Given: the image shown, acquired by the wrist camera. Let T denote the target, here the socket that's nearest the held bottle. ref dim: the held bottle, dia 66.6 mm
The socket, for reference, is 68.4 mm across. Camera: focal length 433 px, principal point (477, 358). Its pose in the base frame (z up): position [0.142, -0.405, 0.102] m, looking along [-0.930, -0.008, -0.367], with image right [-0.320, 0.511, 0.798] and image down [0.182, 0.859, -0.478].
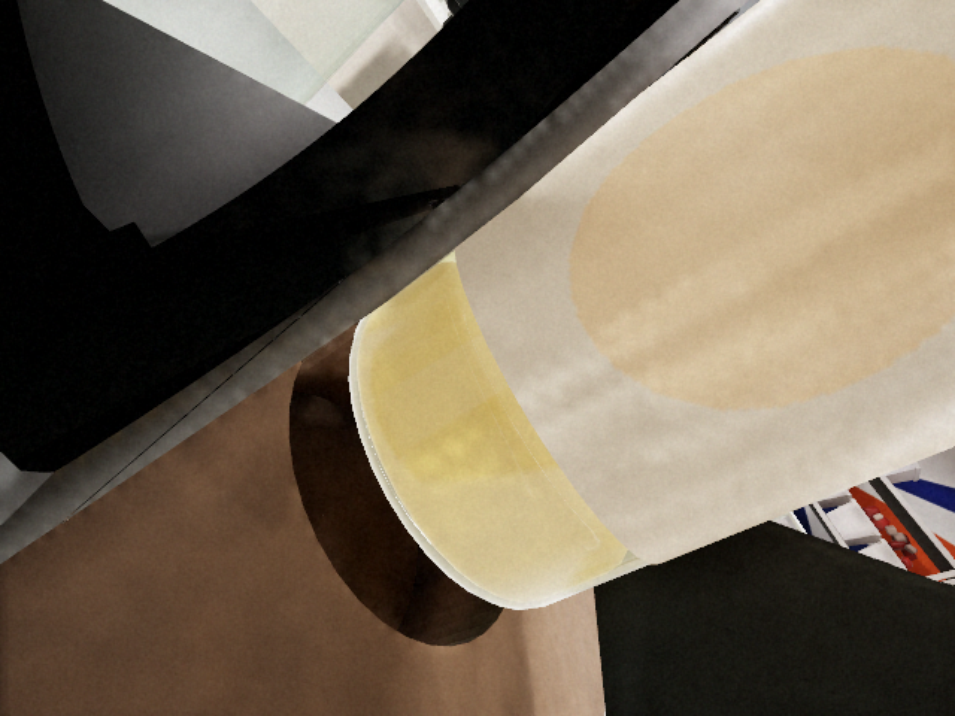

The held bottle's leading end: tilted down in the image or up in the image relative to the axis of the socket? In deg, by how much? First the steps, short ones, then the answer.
Leading end at (458, 443)
50 mm back along its center line: (684, 311)
If it were straight, that would be at (692, 322)
The difference has a component of 13.2 px up in the image
At about 5.96 px/mm, that's 13.2 / 5.96 = 2.2 mm
Its rear end leans asin(2.2 / 50) = 3° that way, so its leading end points down in the image
So: 3 deg down
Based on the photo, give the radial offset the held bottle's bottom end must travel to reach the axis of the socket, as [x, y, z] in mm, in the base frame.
[-0.4, 0.4, 0.0]
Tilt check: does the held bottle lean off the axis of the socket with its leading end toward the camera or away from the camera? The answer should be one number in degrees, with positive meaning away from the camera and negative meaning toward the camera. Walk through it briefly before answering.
If it were straight, the held bottle would be seen about 61° from end-on
It's seen about 64° from end-on
Its rear end leans 64 - 61 = 3° away from the camera, so its leading end points toward the camera
So: -3
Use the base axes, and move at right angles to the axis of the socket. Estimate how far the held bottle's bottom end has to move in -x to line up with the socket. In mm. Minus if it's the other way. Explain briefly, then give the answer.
Move down in the image ≈ 0.3 mm, along [0.16, 0.99, 0.00]
Move away from the camera ≈ 0.5 mm, along [-0.99, 0.16, 0.00]
x: 0.3 × 0.16 + 0.5 × -0.99 = -0.4 mm
So: +0.4
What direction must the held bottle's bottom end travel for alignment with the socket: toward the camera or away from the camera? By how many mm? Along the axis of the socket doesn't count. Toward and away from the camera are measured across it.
0.5 mm away
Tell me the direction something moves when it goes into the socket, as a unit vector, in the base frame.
[0.00, 0.00, -1.00]
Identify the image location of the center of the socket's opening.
(428, 460)
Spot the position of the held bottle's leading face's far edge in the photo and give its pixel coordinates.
(502, 421)
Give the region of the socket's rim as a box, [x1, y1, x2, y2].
[289, 325, 516, 646]
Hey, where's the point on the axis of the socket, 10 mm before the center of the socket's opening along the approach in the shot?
(464, 442)
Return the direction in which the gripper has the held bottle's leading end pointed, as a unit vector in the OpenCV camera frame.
[-0.80, 0.52, 0.31]
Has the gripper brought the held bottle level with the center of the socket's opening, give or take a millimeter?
no
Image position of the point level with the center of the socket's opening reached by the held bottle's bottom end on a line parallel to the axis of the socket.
(426, 460)
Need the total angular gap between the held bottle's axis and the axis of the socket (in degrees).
4
